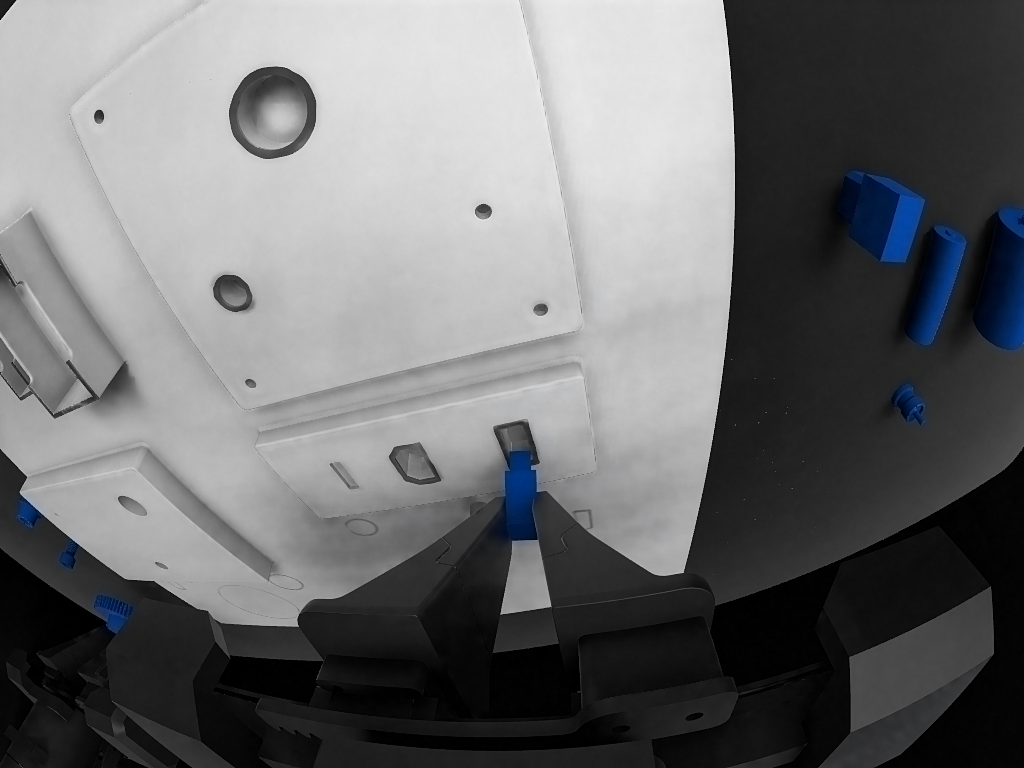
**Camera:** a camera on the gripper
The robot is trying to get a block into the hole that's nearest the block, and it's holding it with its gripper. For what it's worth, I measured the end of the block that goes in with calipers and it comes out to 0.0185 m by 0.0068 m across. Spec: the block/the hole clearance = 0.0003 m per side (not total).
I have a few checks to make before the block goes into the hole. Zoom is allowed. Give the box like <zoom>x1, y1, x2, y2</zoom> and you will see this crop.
<zoom>420, 370, 610, 560</zoom>
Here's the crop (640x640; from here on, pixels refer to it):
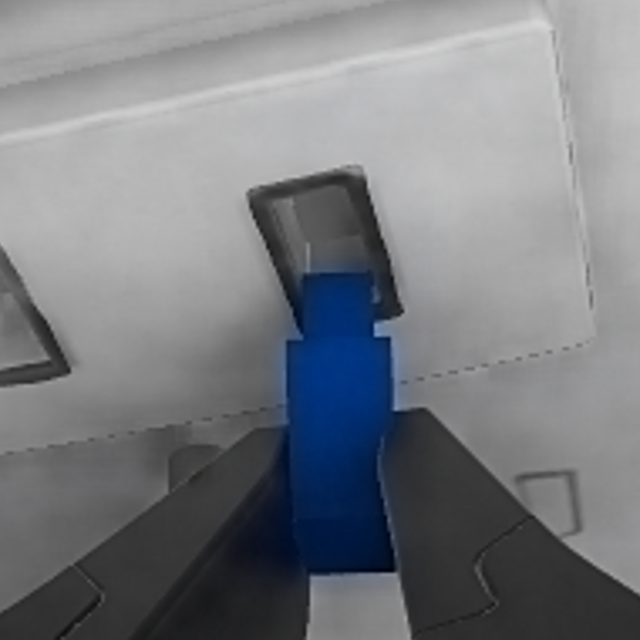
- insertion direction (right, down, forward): [-0.08, -0.67, 0.74]
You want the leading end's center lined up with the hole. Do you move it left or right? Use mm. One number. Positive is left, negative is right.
0
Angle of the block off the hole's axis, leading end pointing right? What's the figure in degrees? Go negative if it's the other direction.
+4
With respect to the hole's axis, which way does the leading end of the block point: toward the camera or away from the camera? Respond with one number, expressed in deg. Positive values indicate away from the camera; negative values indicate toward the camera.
+4
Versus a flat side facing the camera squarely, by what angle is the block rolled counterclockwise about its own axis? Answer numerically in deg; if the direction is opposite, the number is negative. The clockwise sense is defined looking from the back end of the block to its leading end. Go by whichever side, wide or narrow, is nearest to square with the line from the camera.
+1
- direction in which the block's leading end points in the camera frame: [0.00, -0.63, 0.78]
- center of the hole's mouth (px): (329, 256)
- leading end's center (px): (340, 333)
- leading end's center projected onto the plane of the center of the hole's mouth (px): (338, 315)
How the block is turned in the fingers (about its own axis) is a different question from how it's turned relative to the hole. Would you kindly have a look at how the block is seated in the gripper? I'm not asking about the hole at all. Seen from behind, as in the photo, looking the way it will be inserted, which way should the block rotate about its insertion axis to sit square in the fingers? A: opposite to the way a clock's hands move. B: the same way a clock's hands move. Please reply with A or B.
A
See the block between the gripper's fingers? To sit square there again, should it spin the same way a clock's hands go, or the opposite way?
It should spin the opposite way to a clock's hands, by 8°.
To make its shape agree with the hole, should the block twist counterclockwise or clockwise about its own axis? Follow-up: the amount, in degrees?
counterclockwise, 10 deg
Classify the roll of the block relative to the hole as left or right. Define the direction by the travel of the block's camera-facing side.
right
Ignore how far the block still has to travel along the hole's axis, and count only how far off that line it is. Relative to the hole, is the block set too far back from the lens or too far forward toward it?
Too far back from the lens, 10 mm.
